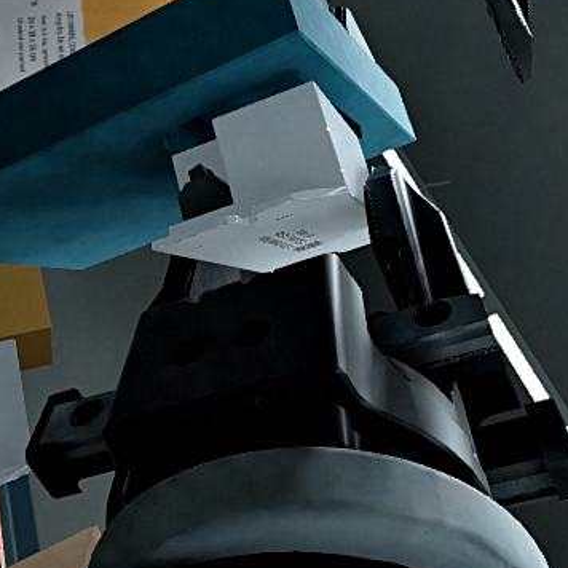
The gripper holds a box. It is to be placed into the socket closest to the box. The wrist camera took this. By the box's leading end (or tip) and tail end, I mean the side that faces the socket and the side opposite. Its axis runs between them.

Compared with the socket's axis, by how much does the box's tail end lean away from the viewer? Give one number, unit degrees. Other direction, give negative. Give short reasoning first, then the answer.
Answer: Leading end at [270, 145]
20 mm back along its center line: [292, 218]
If it were straight, that would be at [291, 218]
The difference has a component of 0.3 px away from the viewer
At about 0.9 px/mm, that's 0.3 / 0.9 = 0.3 mm
Its tail end leans asin(0.3 / 20) = 1° that way, so its leading end points toward the viewer
Answer: 1
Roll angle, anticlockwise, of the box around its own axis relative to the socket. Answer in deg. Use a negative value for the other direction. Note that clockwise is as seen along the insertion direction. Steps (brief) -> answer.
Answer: Across its leading end, its midline runs from [201, 171] to [342, 117]
Matched to the socket, that would run from [204, 172] to [340, 115]
So it's rolled about 6° clockwise
Answer: -6
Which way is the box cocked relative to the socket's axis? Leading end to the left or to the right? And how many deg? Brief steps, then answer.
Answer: Leading end at [270, 145]
20 mm back along its center line: [292, 218]
If it were straight, that would be at [291, 218]
The difference has a component of 0.9 px to the right
At about 4.04 px/mm, that's 0.9 / 4.04 = 0.2 mm
Its tail end leans asin(0.2 / 20) = 1° that way, so its leading end points to the left
Answer: Left, 1 degree
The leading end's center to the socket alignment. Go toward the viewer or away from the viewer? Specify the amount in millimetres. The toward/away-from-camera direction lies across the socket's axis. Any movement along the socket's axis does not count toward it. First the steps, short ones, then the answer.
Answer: Leading end at [270, 145], socket at [270, 138]
Gap along the axis ≈ 3.8 mm
Pushed straight in, it lands at [266, 131]
Its miss has a component of 7.7 px toward the viewer
Scale that way ≈ 1.29 px/mm
Offset = 7.7 / 1.29 = 6.0 mm
Answer: Away, 6.0 mm
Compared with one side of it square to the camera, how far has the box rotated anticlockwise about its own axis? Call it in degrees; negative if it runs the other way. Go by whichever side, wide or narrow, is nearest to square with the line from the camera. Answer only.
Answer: 13
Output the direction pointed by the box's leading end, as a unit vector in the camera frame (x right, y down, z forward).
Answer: [-0.26, -0.92, 0.30]
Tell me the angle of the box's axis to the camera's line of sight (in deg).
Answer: 72 degrees
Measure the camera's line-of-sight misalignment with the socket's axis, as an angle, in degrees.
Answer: 71 degrees
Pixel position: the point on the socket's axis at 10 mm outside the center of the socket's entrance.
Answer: [280, 173]
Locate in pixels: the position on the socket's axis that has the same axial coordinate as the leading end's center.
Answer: [273, 151]
